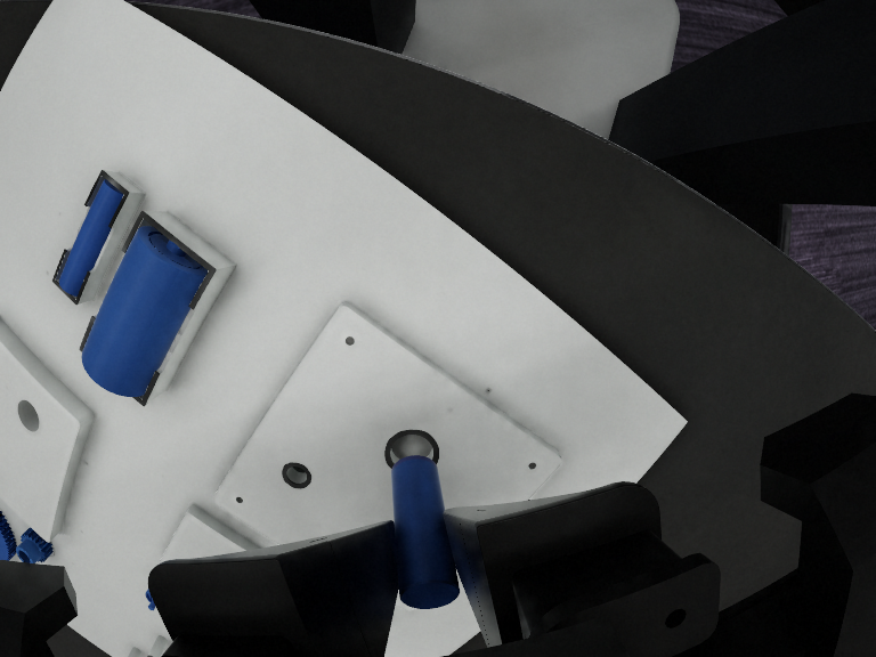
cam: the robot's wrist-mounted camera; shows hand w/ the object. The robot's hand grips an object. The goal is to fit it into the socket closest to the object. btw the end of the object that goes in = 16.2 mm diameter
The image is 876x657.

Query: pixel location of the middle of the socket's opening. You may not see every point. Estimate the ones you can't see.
(412, 453)

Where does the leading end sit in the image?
(414, 471)

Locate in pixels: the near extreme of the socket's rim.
(411, 434)

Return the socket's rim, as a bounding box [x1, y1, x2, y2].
[390, 434, 433, 472]

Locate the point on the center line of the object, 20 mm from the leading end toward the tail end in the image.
(419, 515)

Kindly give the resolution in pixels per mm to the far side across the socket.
2.2

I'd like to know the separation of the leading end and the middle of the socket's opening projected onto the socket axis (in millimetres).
24

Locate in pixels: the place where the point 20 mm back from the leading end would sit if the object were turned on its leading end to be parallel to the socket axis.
(415, 504)

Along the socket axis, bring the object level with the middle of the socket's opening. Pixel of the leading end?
(413, 440)

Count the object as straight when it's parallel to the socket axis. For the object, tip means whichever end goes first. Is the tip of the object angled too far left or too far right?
Too far left

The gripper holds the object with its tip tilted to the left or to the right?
The tip is tilted to the left.

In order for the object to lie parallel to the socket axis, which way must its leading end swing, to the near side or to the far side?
far side

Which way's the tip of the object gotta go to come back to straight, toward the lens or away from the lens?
Away

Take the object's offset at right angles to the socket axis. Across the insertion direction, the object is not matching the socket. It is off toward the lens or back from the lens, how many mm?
Toward the lens, 6 mm.

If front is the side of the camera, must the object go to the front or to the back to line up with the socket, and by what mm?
To the back, 6 mm.
